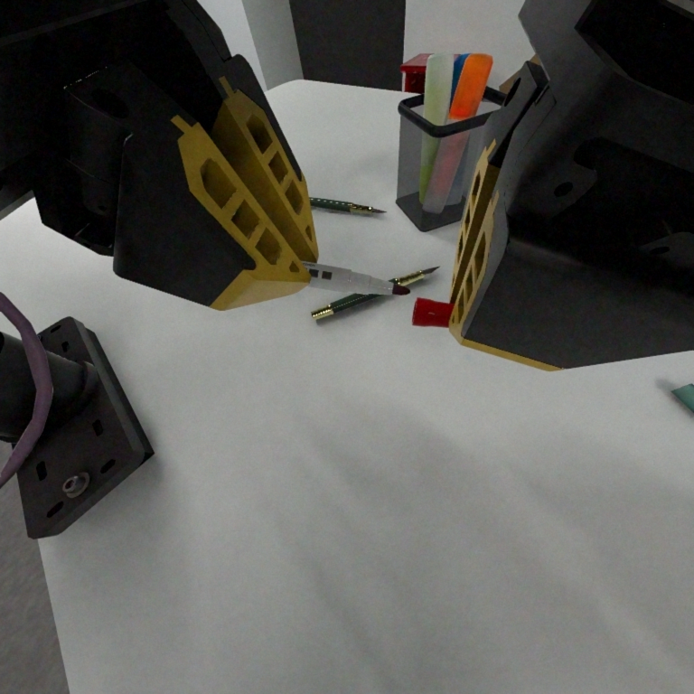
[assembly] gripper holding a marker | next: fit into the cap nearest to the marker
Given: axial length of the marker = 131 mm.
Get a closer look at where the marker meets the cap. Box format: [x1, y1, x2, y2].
[330, 240, 430, 340]
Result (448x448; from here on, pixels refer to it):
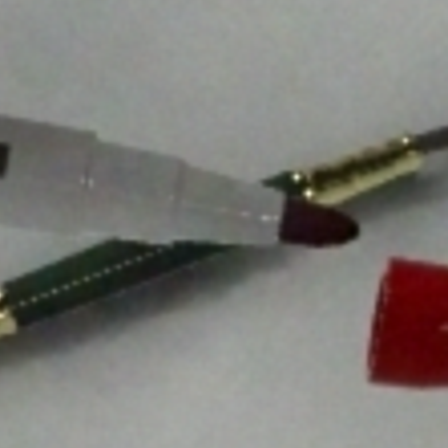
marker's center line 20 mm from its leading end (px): x=173, y=201
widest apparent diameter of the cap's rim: 98 px
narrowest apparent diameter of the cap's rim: 7 px
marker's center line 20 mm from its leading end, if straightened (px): x=172, y=211
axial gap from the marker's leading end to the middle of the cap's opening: 3 mm

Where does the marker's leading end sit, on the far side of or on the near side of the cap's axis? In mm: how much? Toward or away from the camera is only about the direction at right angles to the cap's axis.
Hard to tell from this view: probably between 21 mm to the near side and 2 mm to the far side. A closer look or another angle would help.
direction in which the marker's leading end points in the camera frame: [0.98, 0.19, -0.07]
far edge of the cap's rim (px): x=373, y=318
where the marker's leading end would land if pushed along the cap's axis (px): x=393, y=236

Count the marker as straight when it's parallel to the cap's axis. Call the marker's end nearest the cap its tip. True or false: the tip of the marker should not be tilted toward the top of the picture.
False

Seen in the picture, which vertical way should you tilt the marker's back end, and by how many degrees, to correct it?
Down, 3°
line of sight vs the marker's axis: 83 deg
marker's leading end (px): x=359, y=233
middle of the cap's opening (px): x=376, y=320
